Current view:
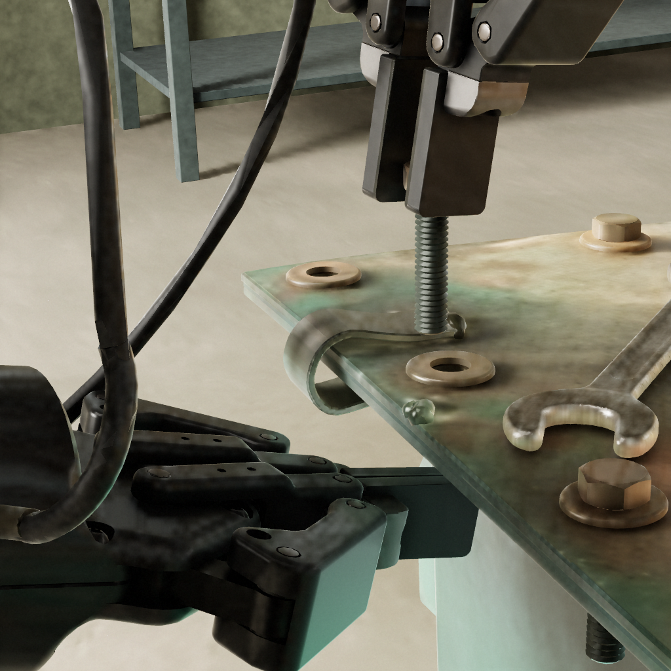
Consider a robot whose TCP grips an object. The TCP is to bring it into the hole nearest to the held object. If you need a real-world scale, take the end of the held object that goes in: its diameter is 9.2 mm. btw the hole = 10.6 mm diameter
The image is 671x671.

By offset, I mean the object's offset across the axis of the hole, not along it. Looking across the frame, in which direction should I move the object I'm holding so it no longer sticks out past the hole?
To the right.
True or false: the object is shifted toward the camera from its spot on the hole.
False
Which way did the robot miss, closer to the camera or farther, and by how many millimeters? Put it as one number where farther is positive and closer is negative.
+8.1 mm
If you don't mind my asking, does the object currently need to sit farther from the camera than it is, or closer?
closer
